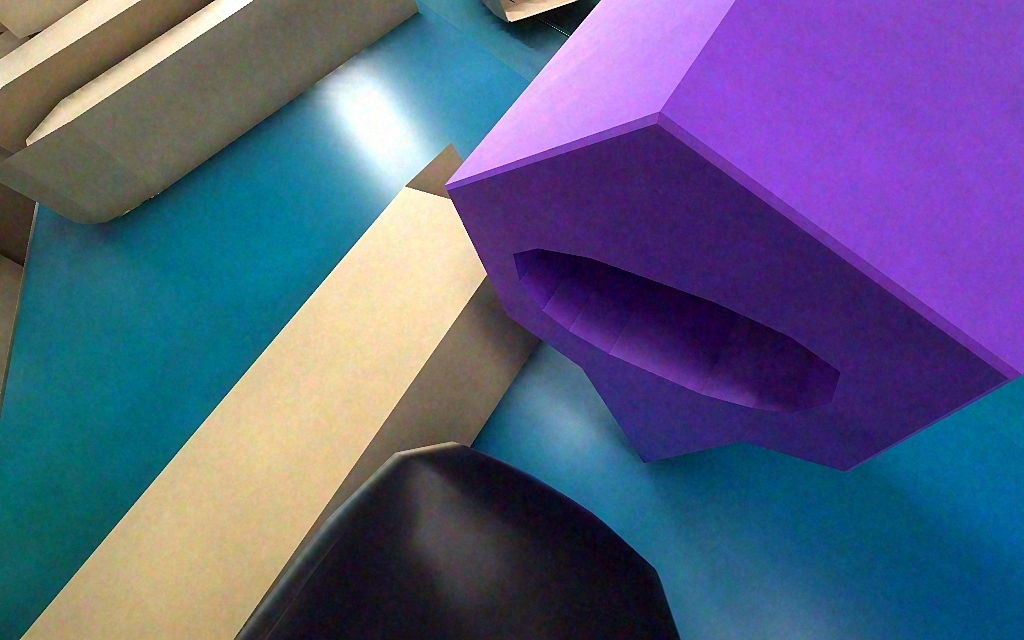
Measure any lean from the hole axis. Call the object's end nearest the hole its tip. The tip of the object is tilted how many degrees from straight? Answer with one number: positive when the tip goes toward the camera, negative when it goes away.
-6°
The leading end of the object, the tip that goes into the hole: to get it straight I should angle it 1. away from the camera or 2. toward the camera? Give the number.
2
